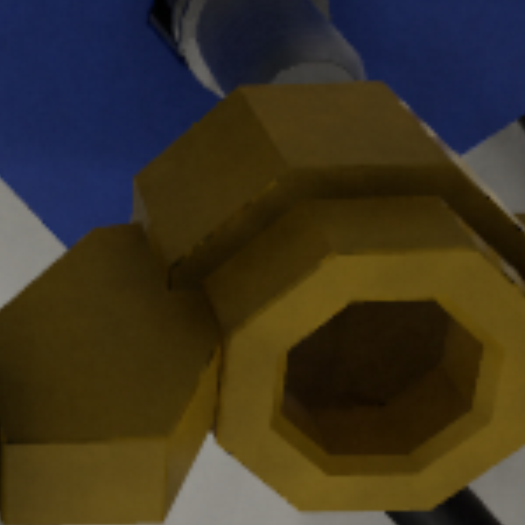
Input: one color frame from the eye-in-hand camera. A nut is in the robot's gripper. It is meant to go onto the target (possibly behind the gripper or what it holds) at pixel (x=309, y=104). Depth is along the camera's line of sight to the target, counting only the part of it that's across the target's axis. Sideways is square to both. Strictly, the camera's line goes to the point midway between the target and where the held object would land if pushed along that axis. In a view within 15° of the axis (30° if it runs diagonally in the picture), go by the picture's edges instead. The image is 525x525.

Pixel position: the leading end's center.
[291, 227]

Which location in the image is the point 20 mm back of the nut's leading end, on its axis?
[357, 340]

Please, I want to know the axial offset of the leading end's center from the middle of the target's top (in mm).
22.6 mm

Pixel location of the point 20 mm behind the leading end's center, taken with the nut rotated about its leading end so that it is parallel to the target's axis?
[359, 341]

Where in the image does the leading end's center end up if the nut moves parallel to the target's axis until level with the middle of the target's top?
[234, 130]

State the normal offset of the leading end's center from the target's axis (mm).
9.3 mm
